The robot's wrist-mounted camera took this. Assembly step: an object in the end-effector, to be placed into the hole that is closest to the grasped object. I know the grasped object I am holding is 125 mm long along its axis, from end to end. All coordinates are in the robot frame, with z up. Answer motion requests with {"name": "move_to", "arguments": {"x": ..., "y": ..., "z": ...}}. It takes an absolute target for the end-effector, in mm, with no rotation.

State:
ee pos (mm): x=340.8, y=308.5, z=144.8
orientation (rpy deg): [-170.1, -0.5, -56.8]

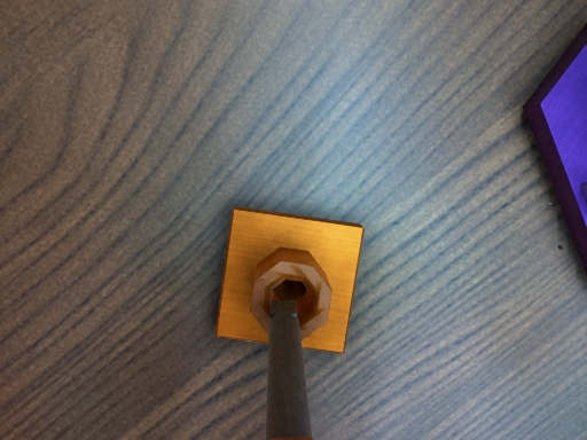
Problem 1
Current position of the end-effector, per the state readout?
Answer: x=340.8, y=308.5, z=144.8
